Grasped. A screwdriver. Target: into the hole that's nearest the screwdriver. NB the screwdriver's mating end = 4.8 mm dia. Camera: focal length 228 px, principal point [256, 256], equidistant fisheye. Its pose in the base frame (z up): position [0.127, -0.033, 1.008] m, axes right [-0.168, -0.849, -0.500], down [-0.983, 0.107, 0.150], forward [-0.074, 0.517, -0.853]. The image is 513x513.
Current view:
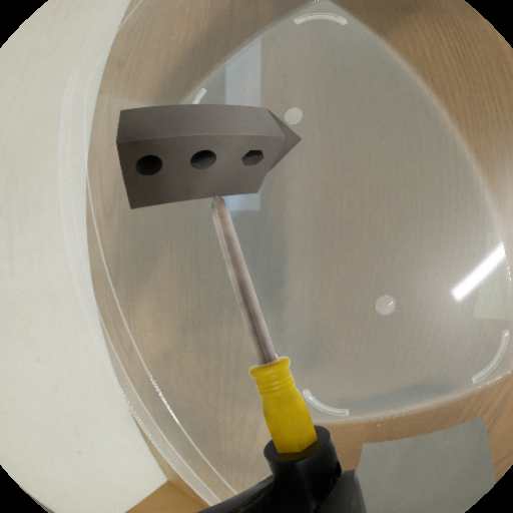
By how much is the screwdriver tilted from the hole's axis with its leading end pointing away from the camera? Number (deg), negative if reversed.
-0.5

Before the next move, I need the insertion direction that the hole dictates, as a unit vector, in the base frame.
[0.91, 0.34, -0.24]

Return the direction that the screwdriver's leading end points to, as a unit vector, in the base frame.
[0.91, 0.33, -0.24]

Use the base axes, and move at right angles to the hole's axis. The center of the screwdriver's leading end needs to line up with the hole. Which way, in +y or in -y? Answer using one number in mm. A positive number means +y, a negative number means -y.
1.1

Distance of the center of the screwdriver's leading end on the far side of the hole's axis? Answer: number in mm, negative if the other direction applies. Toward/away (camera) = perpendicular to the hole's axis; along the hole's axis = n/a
-1.5

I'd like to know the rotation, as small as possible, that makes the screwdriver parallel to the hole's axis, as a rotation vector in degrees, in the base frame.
[0, 0, 1]

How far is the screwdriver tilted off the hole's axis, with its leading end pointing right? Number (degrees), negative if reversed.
0.7
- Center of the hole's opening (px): [203, 160]
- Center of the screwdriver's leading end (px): [214, 193]
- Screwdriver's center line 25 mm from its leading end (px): [238, 272]
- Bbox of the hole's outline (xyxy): [190, 150, 216, 169]
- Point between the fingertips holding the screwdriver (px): [319, 484]
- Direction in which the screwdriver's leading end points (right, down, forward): [-0.31, -0.90, 0.31]
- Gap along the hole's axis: 16.7 mm
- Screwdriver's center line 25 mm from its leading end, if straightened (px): [239, 272]
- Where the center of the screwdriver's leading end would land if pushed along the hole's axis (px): [203, 156]
